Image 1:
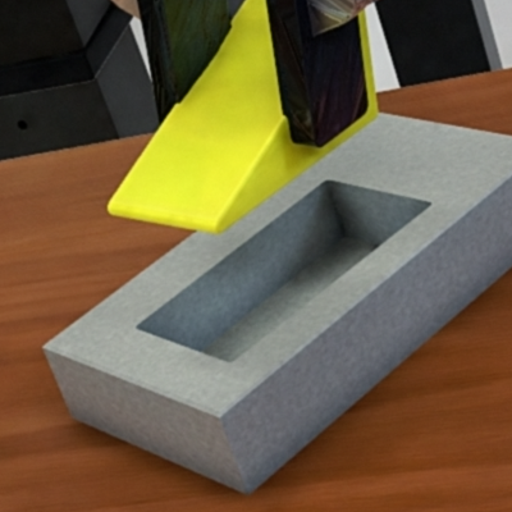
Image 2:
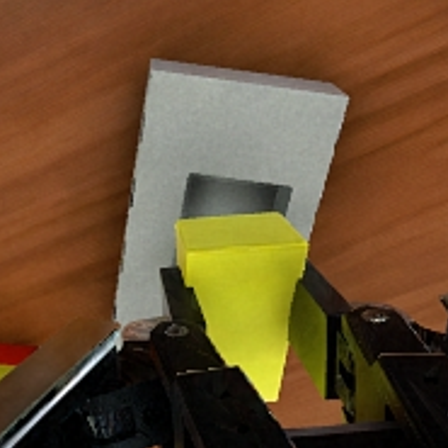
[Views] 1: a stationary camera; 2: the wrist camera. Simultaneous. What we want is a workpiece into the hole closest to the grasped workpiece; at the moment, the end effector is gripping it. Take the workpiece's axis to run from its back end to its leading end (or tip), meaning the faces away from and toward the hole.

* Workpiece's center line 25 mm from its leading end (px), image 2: (248, 354)
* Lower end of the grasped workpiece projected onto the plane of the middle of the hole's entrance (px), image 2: (220, 268)

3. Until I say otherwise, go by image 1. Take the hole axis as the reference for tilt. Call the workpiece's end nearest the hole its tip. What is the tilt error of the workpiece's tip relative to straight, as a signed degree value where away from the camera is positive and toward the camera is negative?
-2°
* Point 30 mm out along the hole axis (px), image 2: (232, 318)
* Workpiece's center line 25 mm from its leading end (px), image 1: (229, 55)

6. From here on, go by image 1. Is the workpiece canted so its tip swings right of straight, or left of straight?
Left

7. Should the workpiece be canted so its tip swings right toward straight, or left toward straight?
Right
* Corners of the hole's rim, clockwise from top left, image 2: (188, 172), (293, 186), (250, 350), (157, 337)
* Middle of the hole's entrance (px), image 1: (284, 265)
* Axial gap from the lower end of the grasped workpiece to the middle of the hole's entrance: 25.6 mm

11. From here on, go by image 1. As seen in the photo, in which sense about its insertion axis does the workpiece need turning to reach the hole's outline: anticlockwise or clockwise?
clockwise

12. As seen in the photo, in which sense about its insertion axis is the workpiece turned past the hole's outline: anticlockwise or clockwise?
anticlockwise
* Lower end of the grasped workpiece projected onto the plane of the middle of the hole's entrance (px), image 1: (281, 265)
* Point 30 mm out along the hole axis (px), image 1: (244, 147)
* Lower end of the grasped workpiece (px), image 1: (247, 165)
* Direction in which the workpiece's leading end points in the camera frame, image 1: [0.18, 0.89, 0.41]
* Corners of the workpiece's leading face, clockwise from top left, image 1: (106, 217), (269, 103), (380, 116), (222, 238)
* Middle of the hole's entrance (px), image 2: (221, 267)
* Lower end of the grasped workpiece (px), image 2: (228, 311)
